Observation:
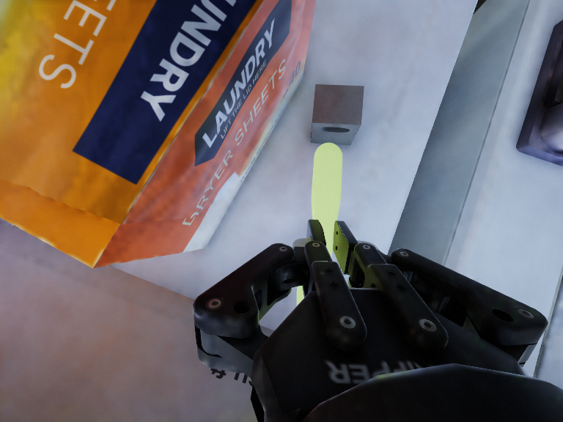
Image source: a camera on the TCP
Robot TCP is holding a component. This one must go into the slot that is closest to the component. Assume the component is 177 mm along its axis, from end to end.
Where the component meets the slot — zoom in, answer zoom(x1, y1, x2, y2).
zoom(260, 90, 410, 240)
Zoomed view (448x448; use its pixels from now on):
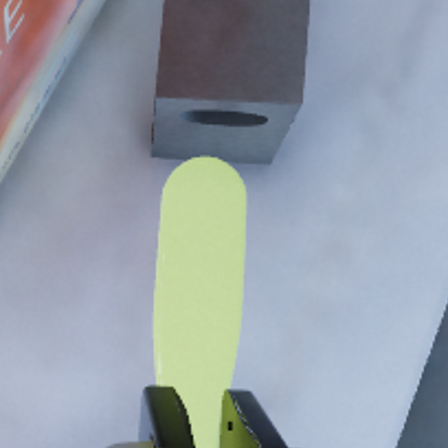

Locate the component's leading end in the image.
(207, 157)

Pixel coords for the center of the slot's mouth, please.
(223, 118)

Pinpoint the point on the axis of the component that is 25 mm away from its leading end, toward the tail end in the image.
(199, 250)

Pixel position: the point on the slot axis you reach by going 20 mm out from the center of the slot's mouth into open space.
(217, 191)

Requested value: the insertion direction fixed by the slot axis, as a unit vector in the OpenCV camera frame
[0.10, -0.99, 0.10]

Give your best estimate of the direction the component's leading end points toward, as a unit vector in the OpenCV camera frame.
[0.10, -0.99, 0.10]

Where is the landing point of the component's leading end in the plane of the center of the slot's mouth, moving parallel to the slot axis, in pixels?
(210, 115)

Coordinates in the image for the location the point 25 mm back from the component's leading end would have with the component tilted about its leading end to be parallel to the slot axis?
(199, 250)

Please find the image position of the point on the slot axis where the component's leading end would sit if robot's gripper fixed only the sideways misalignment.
(219, 160)

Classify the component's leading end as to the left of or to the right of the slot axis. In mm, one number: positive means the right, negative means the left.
-3.2

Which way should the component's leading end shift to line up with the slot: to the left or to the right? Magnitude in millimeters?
3.2 mm right
